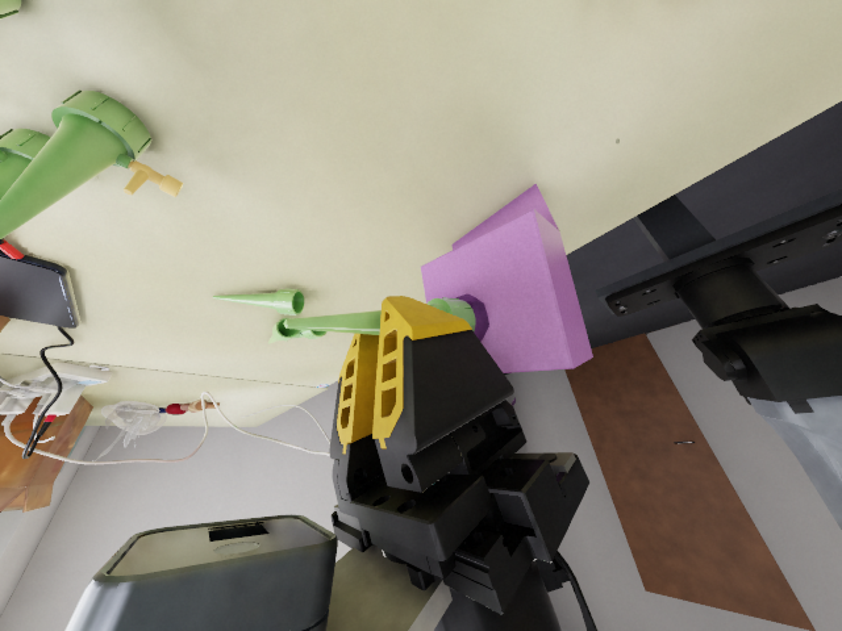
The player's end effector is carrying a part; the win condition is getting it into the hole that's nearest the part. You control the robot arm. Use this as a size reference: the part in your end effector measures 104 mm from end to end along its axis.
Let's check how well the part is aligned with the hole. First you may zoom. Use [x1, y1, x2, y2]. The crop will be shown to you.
[280, 220, 560, 500]
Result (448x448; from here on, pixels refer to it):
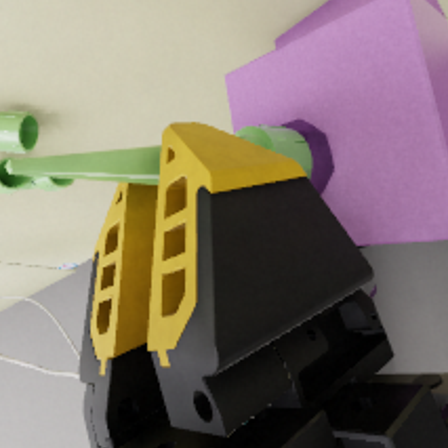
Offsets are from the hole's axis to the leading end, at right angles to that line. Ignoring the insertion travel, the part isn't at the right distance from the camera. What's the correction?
Bring it closer to the camera.
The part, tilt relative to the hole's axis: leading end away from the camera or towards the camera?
Towards
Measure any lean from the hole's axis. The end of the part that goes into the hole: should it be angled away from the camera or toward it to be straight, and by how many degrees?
Away from the camera, 6°
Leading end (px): [283, 163]
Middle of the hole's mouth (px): [294, 162]
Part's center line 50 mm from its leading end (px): [184, 164]
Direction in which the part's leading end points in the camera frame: [0.77, 0.01, 0.64]
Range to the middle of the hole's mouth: 16.9 cm
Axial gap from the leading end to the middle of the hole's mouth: 3.8 mm
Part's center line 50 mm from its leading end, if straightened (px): [194, 164]
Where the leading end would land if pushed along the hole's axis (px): [289, 163]
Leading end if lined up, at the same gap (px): [289, 162]
